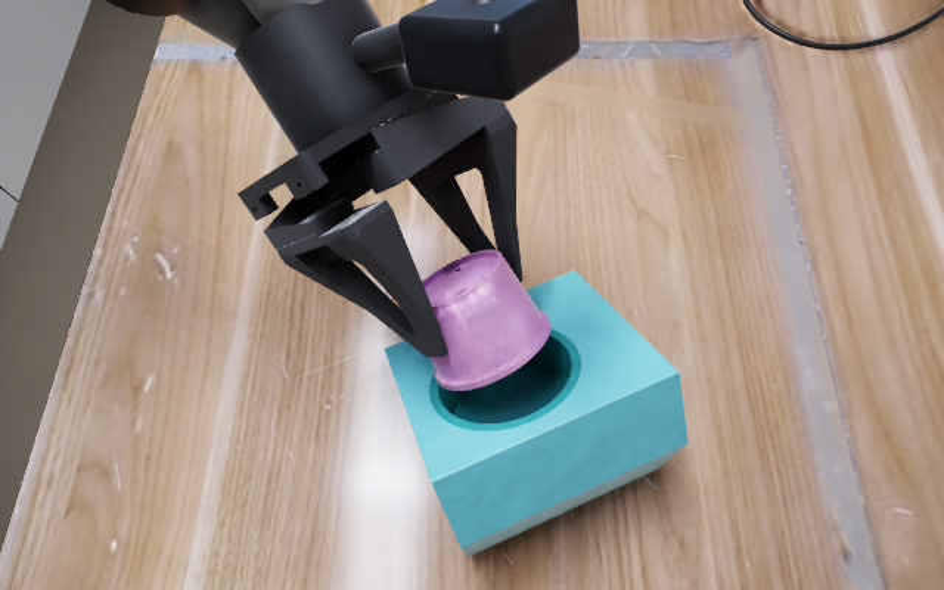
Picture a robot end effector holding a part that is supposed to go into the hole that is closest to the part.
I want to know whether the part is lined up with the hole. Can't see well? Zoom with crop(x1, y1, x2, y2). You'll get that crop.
crop(370, 230, 660, 520)
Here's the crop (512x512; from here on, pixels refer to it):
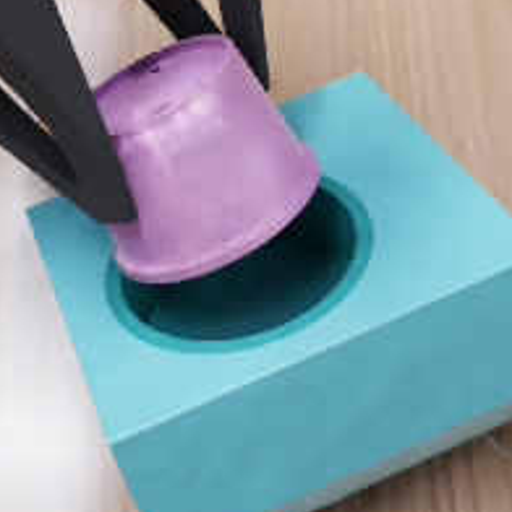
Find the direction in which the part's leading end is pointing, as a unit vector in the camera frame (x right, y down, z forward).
[0.46, 0.82, 0.34]
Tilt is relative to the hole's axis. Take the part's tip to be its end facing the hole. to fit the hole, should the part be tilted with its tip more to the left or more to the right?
left
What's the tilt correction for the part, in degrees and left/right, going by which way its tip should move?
10.6° left
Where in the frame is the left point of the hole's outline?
(120, 288)
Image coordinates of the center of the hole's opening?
(236, 252)
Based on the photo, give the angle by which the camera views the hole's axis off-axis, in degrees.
50.9 degrees
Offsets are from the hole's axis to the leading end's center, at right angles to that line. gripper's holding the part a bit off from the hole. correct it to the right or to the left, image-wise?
to the right
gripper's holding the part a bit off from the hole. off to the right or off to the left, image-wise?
to the left
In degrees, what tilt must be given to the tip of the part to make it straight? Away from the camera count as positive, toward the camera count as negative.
+11.3°
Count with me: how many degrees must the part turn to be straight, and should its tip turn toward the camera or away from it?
11.3 degrees, away from the camera.
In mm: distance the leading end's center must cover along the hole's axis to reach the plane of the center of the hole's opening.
10.5 mm
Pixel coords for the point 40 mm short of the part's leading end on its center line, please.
(148, 88)
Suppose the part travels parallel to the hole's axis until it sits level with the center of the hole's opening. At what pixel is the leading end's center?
(227, 240)
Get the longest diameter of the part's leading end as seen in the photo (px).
225 px
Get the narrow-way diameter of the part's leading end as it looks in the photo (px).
96 px
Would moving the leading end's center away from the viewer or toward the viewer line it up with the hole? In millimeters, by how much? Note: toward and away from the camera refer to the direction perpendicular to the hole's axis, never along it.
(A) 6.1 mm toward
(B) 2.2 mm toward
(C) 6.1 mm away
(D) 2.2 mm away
A
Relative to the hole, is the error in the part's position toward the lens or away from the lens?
Away from the lens
